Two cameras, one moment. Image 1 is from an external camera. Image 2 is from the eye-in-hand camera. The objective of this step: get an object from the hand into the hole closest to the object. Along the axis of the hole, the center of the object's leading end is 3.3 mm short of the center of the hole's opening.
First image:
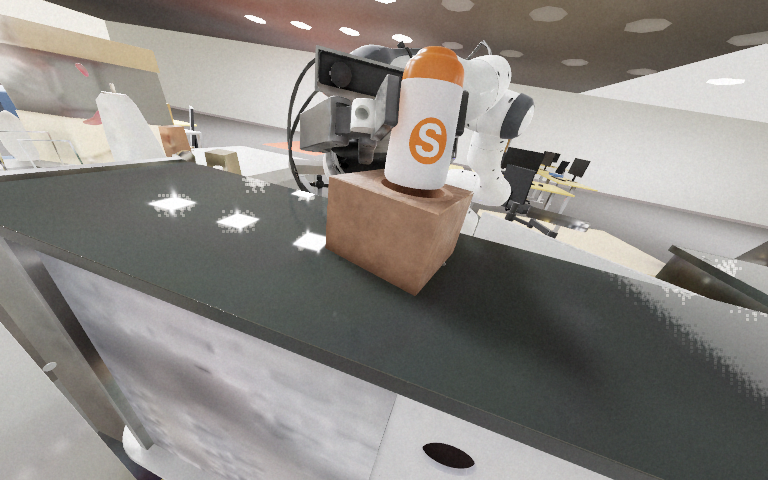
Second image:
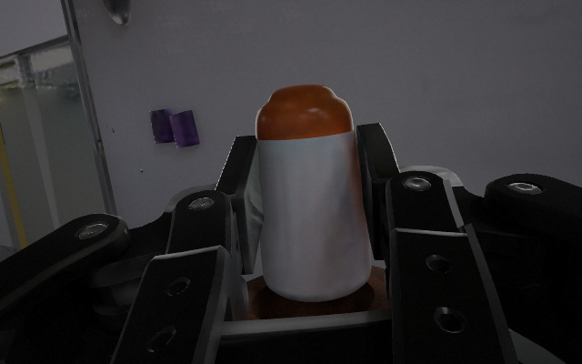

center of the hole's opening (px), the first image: (413, 187)
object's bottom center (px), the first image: (413, 183)
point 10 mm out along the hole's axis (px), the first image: (416, 169)
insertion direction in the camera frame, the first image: [-0.16, 0.87, 0.46]
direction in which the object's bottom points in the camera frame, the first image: [-0.13, 0.90, 0.42]
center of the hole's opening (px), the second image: (312, 296)
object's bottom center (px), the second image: (317, 279)
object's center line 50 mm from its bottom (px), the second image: (303, 121)
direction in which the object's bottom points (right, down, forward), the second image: [0.10, 0.97, 0.21]
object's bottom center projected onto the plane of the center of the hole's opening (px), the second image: (318, 289)
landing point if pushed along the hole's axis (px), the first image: (412, 189)
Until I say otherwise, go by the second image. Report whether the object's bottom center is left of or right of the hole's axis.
right
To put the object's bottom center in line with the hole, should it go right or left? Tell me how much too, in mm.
left, 2.3 mm
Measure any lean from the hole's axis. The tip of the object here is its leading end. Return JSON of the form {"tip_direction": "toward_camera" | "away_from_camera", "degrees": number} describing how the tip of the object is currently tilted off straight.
{"tip_direction": "away_from_camera", "degrees": 3}
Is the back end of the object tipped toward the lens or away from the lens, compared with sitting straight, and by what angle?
Toward the lens, 3°
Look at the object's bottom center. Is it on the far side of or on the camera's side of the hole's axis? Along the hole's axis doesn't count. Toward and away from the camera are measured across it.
far side
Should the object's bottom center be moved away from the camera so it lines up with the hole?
no
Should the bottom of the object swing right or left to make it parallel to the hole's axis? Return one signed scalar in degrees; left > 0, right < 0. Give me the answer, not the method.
-1
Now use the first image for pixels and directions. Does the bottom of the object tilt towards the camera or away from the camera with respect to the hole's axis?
towards
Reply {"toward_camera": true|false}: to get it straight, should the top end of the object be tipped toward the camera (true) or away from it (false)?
{"toward_camera": true}
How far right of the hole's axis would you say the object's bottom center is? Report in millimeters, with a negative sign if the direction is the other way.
-0.2
